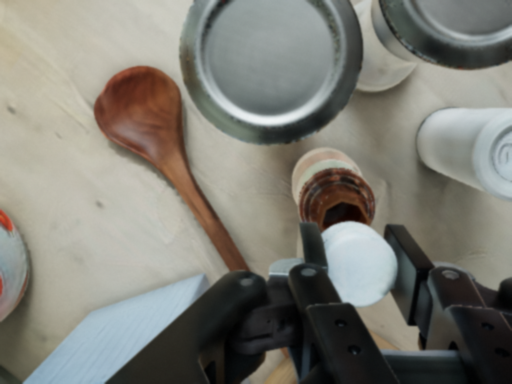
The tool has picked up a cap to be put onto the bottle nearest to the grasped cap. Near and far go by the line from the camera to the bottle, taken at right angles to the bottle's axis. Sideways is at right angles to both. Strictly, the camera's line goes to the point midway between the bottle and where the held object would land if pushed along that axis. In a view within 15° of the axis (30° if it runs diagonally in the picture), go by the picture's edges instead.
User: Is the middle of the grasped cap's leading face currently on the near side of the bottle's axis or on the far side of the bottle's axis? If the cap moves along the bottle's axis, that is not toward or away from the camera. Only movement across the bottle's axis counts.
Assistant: far side

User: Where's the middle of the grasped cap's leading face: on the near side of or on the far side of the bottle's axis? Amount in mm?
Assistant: far side, 3.3 mm

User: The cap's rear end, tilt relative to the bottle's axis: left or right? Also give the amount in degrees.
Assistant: right, 5°

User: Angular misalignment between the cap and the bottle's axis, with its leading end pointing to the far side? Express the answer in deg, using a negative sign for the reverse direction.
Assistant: +2

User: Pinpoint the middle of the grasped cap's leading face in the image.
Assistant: (348, 257)

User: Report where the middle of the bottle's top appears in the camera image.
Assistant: (344, 223)

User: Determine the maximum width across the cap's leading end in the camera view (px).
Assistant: 74 px

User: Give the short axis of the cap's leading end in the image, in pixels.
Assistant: 71 px

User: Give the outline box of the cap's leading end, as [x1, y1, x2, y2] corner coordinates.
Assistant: [311, 221, 385, 293]

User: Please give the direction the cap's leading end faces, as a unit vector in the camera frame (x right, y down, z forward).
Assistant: [0.01, -0.12, 0.99]

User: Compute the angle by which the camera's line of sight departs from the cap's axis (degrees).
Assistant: 19°

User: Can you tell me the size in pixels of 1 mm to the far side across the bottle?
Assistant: 2.0

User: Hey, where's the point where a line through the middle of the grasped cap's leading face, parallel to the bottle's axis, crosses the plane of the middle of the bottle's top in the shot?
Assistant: (338, 232)
